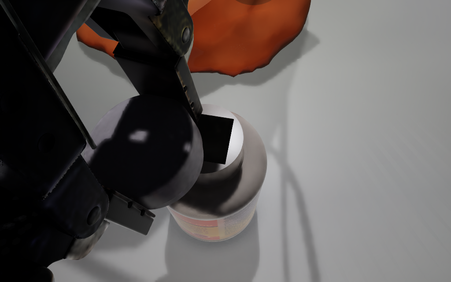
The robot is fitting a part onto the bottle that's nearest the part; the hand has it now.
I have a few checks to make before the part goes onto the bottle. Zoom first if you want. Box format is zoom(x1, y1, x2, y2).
zoom(30, 2, 310, 282)
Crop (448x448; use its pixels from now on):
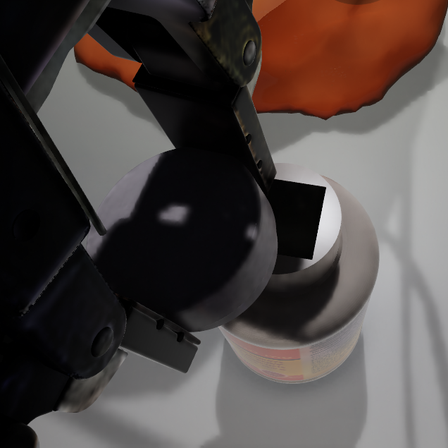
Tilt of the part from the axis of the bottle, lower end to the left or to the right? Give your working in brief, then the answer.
Lower end at (203,255)
10 mm back along its center line: (184,237)
If it were straight, that would be at (194,238)
The difference has a component of 9.8 px to the left
At about 4.71 px/mm, that's 9.8 / 4.71 = 2.1 mm
Its rear end leans asin(2.1 / 10) = 12° that way, so its lower end points to the right
Final answer: right
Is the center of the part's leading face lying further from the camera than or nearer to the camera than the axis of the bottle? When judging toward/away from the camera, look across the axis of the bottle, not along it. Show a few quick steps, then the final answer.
Lower end at (203,255), bottle at (279,215)
Gap along the axis ≈ 7.3 mm
Pushed straight on, it lands at (209,267)
Its miss has a component of 28.3 px nearer to the camera
Scale that way ≈ 3.61 px/mm
Offset = 28.3 / 3.61 = 7.8 mm
Final answer: nearer
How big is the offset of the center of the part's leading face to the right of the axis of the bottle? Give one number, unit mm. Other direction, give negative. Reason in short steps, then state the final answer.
Lower end at (203,255), bottle at (279,215)
Gap along the axis ≈ 7.3 mm
Pushed straight on, it lands at (209,267)
Its miss has a component of 82.0 px to the left
Scale that way ≈ 4.01 px/mm
Offset = 82.0 / 4.01 = 20.4 mm
Final answer: -20.4
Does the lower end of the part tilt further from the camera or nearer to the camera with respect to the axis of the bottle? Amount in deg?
7 degrees nearer
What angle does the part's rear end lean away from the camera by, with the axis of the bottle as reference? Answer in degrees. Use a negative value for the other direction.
+7
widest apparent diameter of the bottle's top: 125 px
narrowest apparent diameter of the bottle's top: 111 px
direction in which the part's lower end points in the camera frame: [0.24, 0.46, 0.85]
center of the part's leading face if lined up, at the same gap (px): (277,202)
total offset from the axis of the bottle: 21.9 mm
